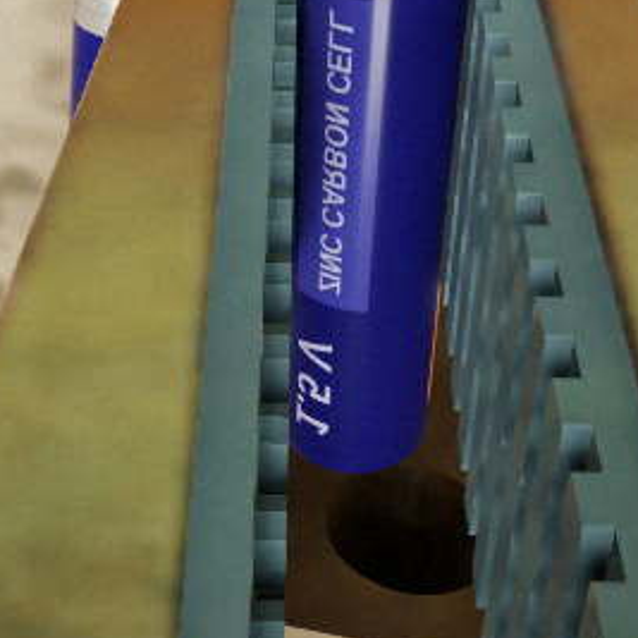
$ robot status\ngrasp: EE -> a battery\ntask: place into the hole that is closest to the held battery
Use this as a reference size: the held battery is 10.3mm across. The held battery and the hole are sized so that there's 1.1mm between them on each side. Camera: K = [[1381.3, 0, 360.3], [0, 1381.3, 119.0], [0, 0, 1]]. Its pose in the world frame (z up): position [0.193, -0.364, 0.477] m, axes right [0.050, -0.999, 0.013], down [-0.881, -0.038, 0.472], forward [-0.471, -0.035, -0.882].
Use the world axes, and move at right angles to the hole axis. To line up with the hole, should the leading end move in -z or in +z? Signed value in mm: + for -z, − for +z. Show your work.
Move right ≈ 5.5 mm, along [-0.09, -0.98, 0.16]
Move away from the camera ≈ -1.5 mm, along [-0.02, -0.16, -0.99]
z: 5.5 × 0.16 + -1.5 × -0.99 = 2.4 mm
Answer: -2.4
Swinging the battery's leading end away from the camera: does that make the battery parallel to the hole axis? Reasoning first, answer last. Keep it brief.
If it were straight, the battery would be seen about 50° from end-on
It's seen about 43° from end-on
Its rear end leans 50 - 43 = 7° towards the camera, so its leading end points away from the camera
Answer: No
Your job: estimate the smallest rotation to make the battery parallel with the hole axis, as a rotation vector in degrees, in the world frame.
[1, 6, -6]
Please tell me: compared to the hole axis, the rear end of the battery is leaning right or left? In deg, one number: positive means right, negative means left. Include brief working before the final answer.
Leading end at [353, 422]
30 mm back along its center line: [376, 58]
If it were straight, that would be at [423, 37]
The difference has a component of 39.5 px left
At about 16.91 px/mm, that's 39.5 / 16.91 = 2.3 mm
Its rear end leans asin(2.3 / 30) = 4° that way, so its leading end points right
Answer: -4
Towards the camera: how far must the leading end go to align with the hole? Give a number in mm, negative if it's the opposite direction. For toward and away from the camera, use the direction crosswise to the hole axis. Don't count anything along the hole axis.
+1.5
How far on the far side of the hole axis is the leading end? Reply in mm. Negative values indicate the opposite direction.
+1.5
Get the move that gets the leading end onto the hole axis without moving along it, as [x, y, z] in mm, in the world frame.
[-0.5, -5.2, 2.4]
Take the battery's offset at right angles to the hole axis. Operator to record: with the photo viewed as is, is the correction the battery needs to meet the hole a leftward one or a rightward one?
Rightward
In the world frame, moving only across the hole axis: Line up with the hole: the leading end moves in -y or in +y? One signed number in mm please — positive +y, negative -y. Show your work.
Move right ≈ 5.5 mm, along [-0.09, -0.98, 0.16]
Move away from the camera ≈ -1.5 mm, along [-0.02, -0.16, -0.99]
y: 5.5 × -0.98 + -1.5 × -0.16 = -5.1 mm
Answer: -5.1
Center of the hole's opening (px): [412, 526]
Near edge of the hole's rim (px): [401, 592]
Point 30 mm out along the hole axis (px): [490, 165]
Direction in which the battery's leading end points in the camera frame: [-0.05, 0.83, 0.56]
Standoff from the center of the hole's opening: 6.9 mm
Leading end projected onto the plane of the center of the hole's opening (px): [340, 495]
